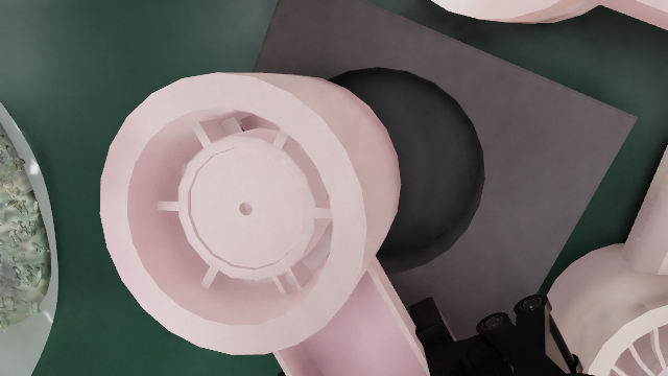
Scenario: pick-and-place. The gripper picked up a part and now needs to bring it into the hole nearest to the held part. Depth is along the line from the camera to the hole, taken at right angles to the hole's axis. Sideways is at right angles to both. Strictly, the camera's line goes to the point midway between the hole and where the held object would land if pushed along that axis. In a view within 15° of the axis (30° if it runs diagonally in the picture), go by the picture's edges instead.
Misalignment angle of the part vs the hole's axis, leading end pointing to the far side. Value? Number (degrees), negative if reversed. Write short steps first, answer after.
Leading end at (297, 180)
30 mm back along its center line: (257, 202)
If it were straight, that would be at (275, 212)
The difference has a component of 1.7 px to the near side
At about 3.91 px/mm, that's 1.7 / 3.91 = 0.4 mm
Its back end leans asin(0.4 / 30) = 1° that way, so its leading end points to the far side
=> 1
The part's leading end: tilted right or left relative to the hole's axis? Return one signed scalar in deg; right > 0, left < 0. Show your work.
Leading end at (297, 180)
30 mm back along its center line: (257, 202)
If it were straight, that would be at (275, 212)
The difference has a component of 20.3 px left
At about 4.18 px/mm, that's 20.3 / 4.18 = 4.9 mm
Its back end leans asin(4.9 / 30) = 9° that way, so its leading end points right
=> 9
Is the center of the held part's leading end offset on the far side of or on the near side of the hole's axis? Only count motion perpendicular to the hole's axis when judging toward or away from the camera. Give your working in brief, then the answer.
Leading end at (297, 180), hole at (375, 175)
Gap along the axis ≈ 8.3 mm
Pushed straight in, it lands at (302, 173)
Its miss has a component of 28.0 px to the far side
Scale that way ≈ 3.21 px/mm
Offset = 28.0 / 3.21 = 8.7 mm
=> far side
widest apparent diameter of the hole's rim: 214 px
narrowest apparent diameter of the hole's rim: 206 px
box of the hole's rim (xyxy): [271, 67, 485, 274]
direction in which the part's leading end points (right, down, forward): [0.26, -0.18, 0.95]
